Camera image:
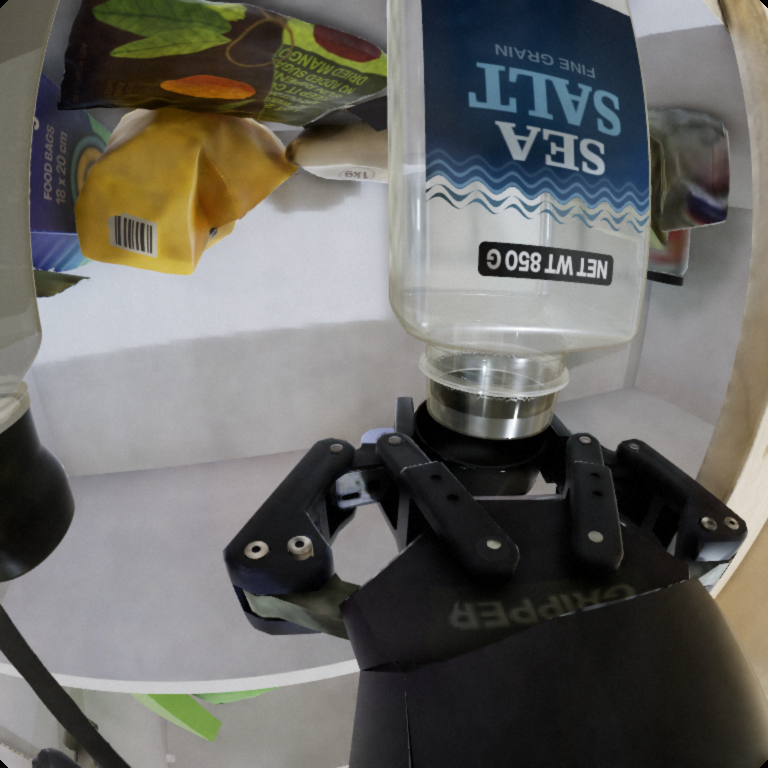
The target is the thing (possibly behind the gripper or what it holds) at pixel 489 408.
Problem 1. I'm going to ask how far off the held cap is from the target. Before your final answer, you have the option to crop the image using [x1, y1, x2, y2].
[340, 250, 620, 530]
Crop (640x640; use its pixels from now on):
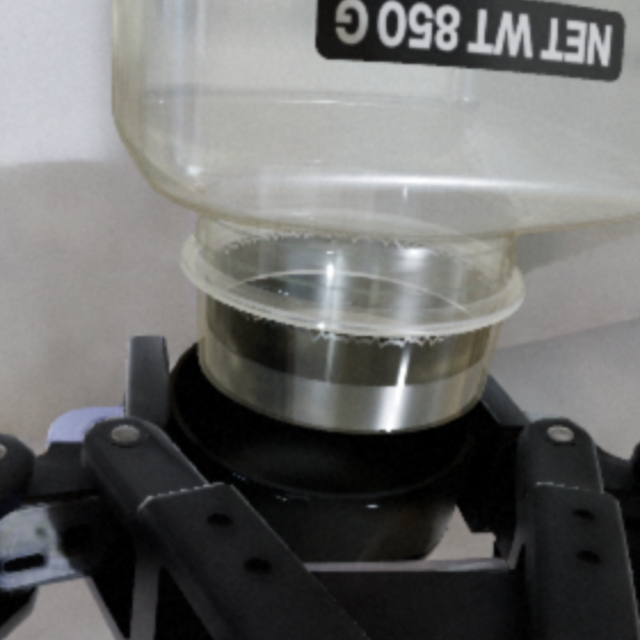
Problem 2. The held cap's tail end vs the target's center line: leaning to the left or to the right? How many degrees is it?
Left, 2.4°
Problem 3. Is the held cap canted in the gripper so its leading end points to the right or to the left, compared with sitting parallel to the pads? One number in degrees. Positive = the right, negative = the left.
-0.1
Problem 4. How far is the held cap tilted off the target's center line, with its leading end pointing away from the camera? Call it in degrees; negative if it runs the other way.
-6.5
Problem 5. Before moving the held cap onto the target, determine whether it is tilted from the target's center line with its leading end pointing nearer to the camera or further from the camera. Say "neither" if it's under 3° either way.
Nearer
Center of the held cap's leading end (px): (323, 394)
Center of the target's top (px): (342, 361)
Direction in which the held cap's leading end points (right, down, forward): [0.00, -0.88, -0.48]
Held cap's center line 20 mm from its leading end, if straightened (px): (310, 491)
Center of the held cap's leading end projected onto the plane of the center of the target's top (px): (327, 359)
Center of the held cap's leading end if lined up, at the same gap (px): (338, 396)
